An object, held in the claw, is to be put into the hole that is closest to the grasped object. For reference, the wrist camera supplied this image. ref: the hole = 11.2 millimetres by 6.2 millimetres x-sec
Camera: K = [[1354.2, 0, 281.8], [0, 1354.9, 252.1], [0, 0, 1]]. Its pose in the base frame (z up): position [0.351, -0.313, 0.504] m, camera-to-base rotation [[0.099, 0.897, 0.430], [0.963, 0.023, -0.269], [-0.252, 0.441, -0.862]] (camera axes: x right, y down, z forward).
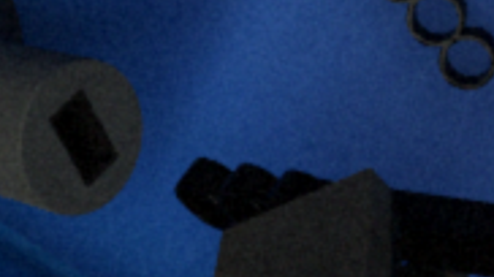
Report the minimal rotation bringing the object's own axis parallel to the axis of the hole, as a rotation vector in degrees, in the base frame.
[-6, 4, -7]
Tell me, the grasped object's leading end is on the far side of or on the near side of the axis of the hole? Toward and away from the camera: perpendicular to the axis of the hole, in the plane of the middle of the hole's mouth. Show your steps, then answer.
Leading end at [192, 191], hole at [84, 138]
Gap along the axis ≈ 20.2 mm
Pushed straight in, it lands at [94, 164]
Its miss has a component of 15.9 px to the far side
Scale that way ≈ 5.25 px/mm
Offset = 15.9 / 5.25 = 3.0 mm
Answer: far side
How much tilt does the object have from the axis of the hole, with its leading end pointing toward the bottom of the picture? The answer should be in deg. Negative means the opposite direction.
4
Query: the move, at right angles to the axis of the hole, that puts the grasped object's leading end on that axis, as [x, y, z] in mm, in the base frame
[-4.3, -0.4, 0.8]
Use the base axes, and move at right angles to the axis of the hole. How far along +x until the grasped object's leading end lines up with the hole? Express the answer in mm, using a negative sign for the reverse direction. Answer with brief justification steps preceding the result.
Move toward the bottom of the picture ≈ -3.2 mm, along [0.86, -0.23, 0.46]
Move to the far side ≈ -3.0 mm, along [0.52, 0.39, -0.76]
x: -3.2 × 0.86 + -3.0 × 0.52 = -4.3 mm
Answer: -4.3
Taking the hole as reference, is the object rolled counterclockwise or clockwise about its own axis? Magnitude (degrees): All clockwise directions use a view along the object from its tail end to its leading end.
counterclockwise, 9°
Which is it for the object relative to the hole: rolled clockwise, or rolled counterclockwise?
counterclockwise
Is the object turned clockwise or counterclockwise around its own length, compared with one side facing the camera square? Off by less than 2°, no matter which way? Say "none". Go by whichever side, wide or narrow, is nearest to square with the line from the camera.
clockwise
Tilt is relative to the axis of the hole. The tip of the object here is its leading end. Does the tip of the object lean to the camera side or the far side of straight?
It leans to the far side, by 9°.
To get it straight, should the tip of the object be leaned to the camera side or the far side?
Lean it 9° to the camera side.
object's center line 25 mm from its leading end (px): [316, 211]
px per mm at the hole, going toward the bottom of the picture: 7.0
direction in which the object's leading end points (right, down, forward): [-0.65, -0.13, 0.75]
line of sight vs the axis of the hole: 42°
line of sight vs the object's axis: 37°
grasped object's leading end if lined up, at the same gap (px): [183, 164]
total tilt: 10°
